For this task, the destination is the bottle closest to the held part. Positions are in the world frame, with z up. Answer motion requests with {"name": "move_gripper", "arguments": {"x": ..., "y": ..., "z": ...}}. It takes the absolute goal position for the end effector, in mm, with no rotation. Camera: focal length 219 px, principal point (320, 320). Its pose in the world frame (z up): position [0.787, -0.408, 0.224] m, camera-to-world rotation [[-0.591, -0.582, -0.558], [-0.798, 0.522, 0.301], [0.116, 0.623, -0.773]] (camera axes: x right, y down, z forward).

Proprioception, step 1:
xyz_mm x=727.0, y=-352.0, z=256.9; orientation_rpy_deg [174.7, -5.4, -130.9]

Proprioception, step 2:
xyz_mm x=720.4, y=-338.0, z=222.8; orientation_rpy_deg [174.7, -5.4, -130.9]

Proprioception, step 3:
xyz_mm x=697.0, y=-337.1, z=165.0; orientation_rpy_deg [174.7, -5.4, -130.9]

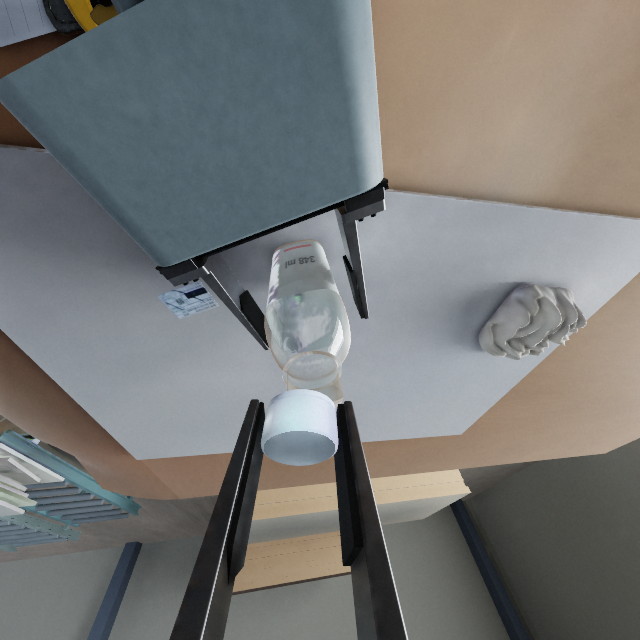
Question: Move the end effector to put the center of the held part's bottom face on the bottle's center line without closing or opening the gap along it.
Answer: {"name": "move_gripper", "arguments": {"x": 691.4, "y": -343.3, "z": 165.0}}
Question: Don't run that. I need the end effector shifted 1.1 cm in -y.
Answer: {"name": "move_gripper", "arguments": {"x": 697.0, "y": -348.1, "z": 165.0}}
